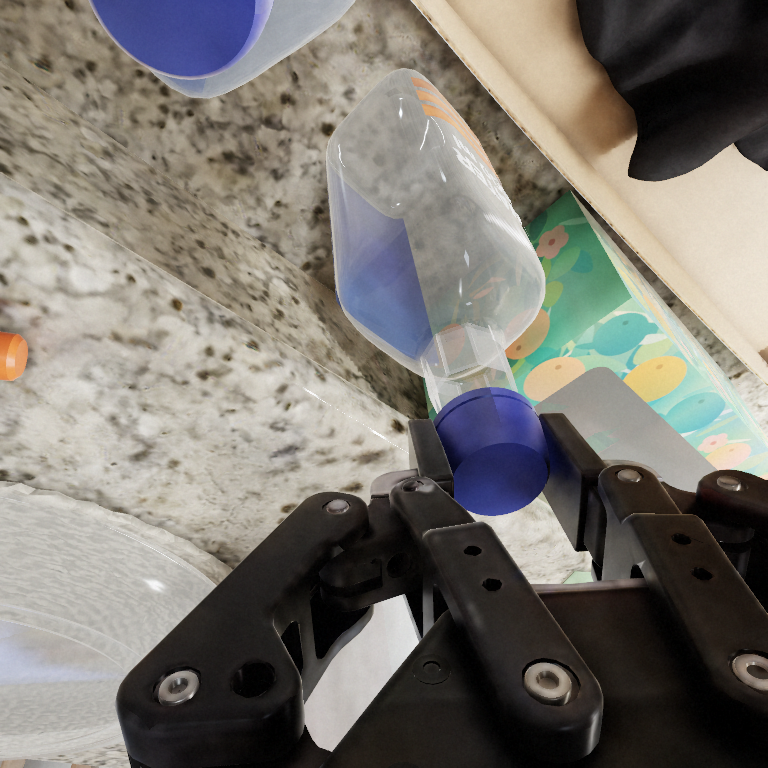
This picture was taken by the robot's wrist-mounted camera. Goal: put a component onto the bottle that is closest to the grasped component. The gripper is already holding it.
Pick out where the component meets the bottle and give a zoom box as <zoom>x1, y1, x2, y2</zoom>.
<zoom>390, 370, 580, 560</zoom>
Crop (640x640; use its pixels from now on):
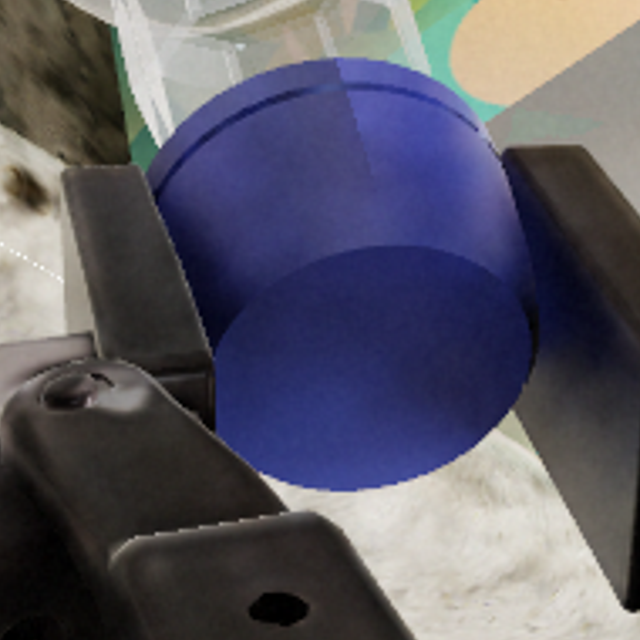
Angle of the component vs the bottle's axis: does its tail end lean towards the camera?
Yes
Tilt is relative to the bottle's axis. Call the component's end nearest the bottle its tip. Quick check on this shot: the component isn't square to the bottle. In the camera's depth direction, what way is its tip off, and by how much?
Away from the camera, 12°
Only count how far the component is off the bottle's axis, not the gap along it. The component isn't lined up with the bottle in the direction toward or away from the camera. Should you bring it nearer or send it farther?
Nearer
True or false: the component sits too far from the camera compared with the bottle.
True
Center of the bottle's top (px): [281, 82]
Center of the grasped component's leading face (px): [314, 205]
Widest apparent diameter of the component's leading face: 372 px
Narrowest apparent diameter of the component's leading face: 285 px
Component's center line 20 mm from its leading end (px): [366, 360]
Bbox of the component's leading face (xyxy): [132, 51, 497, 346]
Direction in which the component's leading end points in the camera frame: [-0.06, -0.53, 0.85]
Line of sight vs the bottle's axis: 47°
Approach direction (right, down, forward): [-0.11, -0.69, 0.72]
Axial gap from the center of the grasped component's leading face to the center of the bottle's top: 7.0 mm
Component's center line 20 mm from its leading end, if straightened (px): [372, 395]
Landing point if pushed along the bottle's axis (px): [296, 147]
